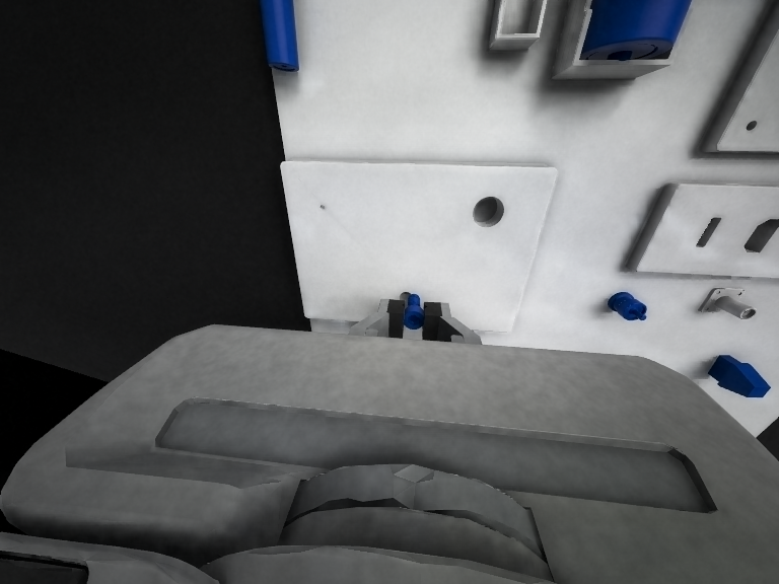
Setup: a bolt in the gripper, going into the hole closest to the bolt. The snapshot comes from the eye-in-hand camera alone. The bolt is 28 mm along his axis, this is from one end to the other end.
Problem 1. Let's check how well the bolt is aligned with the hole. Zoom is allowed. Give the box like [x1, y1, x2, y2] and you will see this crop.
[370, 250, 480, 360]
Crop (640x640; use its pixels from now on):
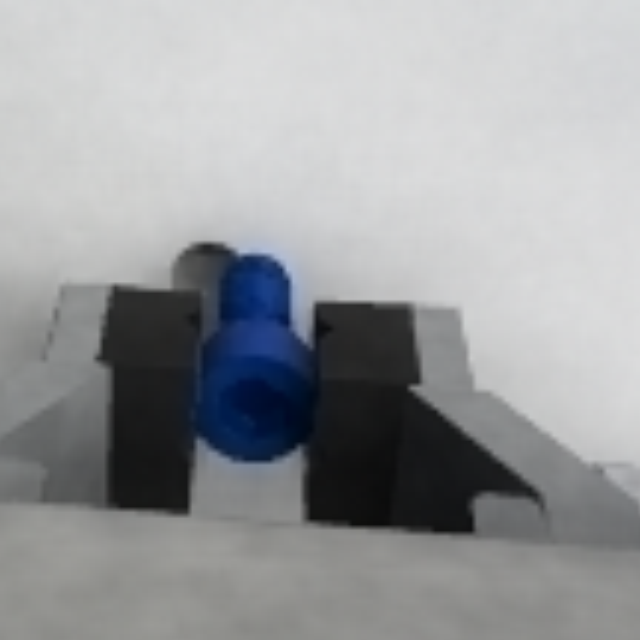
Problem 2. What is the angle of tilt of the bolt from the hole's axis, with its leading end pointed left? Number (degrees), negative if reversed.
0.1
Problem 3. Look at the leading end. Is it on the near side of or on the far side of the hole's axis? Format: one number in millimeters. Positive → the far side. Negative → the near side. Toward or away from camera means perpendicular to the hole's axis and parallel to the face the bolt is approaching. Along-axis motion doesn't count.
-0.4
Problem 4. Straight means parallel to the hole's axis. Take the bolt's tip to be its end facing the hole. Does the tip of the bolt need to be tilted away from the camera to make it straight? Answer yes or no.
no
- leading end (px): (256, 285)
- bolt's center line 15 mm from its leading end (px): (255, 347)
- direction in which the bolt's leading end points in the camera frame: [0.10, -0.41, 0.91]
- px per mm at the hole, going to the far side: 7.5
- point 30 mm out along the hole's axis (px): (195, 423)
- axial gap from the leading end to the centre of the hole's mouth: 1.6 mm
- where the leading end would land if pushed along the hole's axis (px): (256, 278)
